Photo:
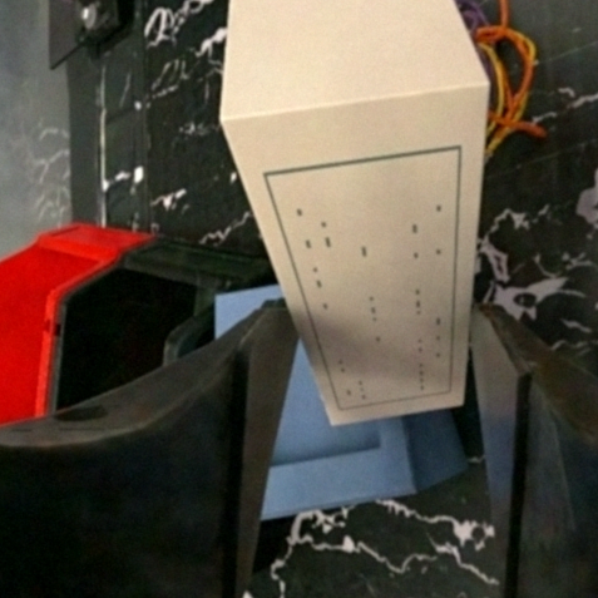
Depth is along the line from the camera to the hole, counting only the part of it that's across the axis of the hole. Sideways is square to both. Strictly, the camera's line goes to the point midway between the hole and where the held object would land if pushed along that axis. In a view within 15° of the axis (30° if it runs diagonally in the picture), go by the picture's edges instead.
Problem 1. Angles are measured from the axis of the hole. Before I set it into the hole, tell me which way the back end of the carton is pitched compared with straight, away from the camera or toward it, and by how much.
Away from the camera by 9°

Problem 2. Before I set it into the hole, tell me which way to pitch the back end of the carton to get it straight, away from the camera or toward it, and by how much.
Toward the camera by 9°

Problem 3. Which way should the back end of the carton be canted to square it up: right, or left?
It should be canted left.

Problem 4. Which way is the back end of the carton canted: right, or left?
It's canted right.

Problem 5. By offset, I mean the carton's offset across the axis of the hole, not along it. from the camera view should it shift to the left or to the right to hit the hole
to the left
